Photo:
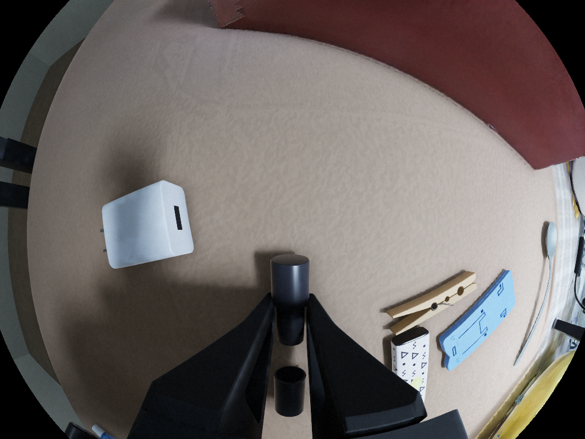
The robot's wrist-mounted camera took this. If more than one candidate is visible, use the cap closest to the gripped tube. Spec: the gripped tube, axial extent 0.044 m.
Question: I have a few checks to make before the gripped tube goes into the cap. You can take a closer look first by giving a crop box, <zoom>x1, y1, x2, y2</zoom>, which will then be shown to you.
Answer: <zoom>200, 240, 370, 410</zoom>
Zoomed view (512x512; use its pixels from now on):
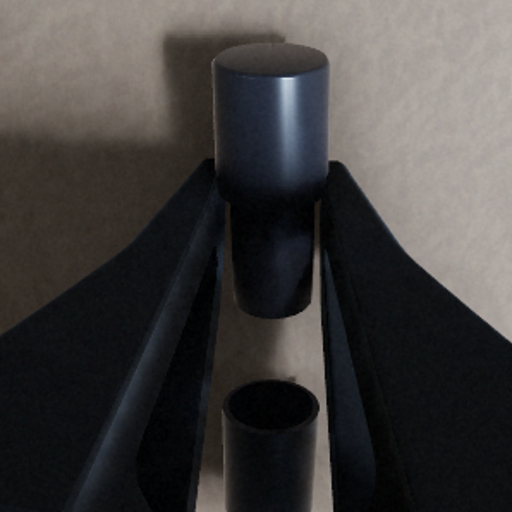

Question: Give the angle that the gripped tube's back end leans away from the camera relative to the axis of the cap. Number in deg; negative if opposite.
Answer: -9

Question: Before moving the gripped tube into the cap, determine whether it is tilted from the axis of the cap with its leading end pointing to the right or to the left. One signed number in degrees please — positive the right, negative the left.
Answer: +1
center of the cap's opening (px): (271, 404)
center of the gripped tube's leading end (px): (273, 295)
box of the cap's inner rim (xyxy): [228, 381, 313, 430]
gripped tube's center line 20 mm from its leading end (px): (272, 197)
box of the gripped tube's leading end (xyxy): [233, 273, 312, 319]
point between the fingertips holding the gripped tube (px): (273, 187)
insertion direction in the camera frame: [-0.02, 1.00, -0.05]
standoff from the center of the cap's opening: 23 mm
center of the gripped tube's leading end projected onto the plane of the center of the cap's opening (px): (270, 399)
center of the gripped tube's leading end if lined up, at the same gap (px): (273, 300)
